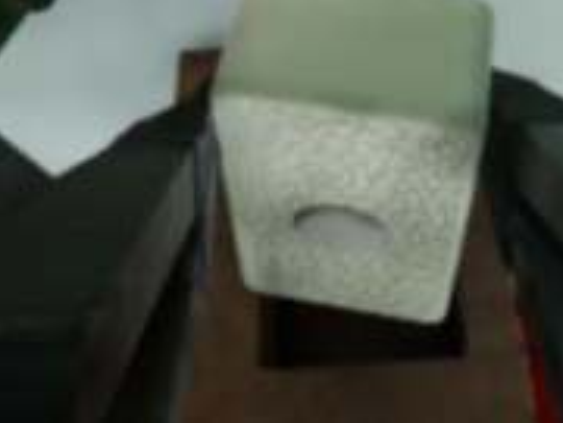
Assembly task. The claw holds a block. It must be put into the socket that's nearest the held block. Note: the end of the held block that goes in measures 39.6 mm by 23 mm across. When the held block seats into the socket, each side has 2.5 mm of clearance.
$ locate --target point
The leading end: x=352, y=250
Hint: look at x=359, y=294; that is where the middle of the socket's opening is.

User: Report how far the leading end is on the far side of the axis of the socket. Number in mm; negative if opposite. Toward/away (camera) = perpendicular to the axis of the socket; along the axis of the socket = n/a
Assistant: +0.3
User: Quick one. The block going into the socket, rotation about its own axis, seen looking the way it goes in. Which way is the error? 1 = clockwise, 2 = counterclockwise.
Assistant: 1
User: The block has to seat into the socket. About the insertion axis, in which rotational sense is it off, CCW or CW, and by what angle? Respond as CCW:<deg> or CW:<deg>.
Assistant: CW:12.8
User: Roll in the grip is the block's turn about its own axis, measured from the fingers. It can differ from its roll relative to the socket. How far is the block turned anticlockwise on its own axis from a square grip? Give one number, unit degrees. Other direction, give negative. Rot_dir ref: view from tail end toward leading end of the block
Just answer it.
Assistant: -13.3
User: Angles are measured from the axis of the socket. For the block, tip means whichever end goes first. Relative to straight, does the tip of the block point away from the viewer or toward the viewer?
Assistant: toward
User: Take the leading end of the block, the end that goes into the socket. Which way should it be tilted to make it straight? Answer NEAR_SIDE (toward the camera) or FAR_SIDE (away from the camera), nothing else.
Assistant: FAR_SIDE
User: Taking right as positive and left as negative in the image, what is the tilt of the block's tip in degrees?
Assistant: -3.8°
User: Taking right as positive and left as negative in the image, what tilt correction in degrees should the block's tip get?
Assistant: 3.8°
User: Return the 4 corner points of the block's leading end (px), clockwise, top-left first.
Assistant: x=275, y=182, x=451, y=211, x=438, y=327, x=247, y=292
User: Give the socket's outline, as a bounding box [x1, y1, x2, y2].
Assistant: [257, 223, 469, 370]
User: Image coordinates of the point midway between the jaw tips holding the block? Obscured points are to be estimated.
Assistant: x=345, y=81
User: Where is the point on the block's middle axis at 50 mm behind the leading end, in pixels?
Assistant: x=348, y=120
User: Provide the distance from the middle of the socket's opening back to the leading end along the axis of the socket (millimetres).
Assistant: 25.1 mm
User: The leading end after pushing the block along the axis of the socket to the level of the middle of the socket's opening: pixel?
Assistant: x=360, y=292
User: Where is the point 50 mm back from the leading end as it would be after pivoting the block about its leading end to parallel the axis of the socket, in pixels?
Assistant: x=330, y=135
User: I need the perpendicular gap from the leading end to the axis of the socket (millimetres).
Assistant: 0.4 mm
